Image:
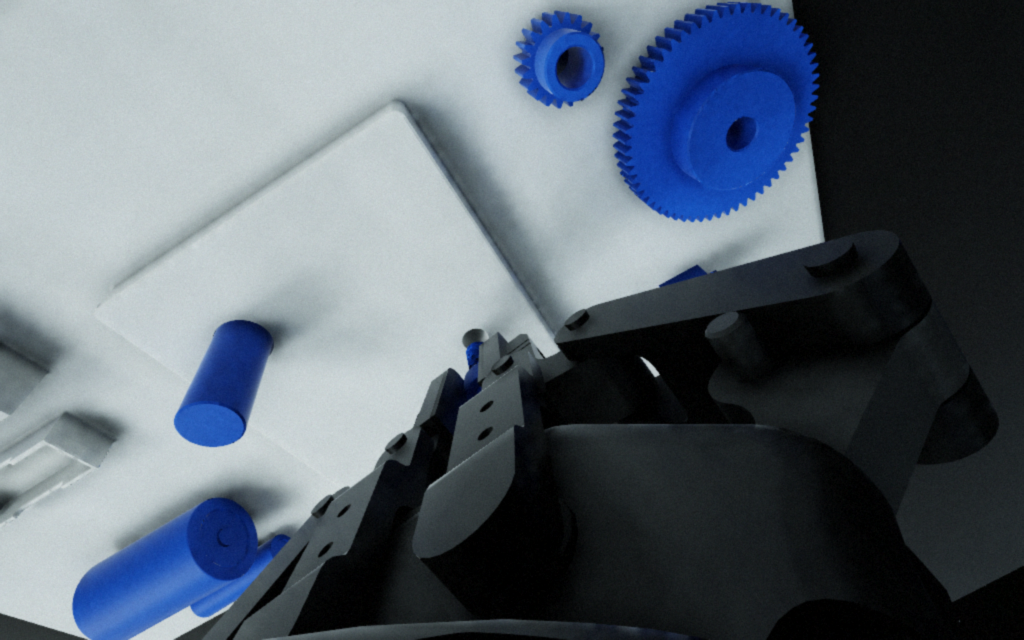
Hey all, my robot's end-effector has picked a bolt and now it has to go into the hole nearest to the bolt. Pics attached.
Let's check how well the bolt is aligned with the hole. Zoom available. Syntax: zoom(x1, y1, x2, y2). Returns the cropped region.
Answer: zoom(420, 300, 520, 400)
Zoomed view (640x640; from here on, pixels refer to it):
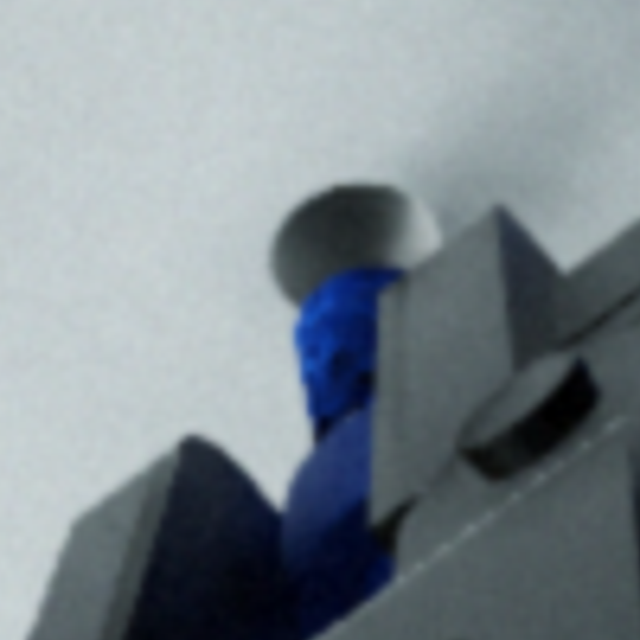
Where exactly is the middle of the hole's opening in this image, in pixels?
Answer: [355, 253]
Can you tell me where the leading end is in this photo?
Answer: [371, 331]
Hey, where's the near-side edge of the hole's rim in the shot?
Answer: [338, 188]
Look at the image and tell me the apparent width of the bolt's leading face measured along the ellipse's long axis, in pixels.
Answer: 157
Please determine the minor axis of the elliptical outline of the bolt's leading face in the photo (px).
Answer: 139
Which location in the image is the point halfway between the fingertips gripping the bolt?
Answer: [430, 570]
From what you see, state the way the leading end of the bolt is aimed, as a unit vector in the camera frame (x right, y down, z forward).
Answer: [-0.17, -0.37, 0.91]
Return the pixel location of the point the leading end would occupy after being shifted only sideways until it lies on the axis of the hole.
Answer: [373, 324]
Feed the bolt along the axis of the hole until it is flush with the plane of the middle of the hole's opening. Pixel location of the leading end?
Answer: [353, 260]
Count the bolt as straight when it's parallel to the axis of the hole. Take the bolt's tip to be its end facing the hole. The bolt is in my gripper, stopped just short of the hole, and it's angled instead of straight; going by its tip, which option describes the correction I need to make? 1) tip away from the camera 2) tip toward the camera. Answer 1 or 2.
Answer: 2
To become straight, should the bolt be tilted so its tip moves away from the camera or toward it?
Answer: It should be tilted so its tip moves toward the camera.
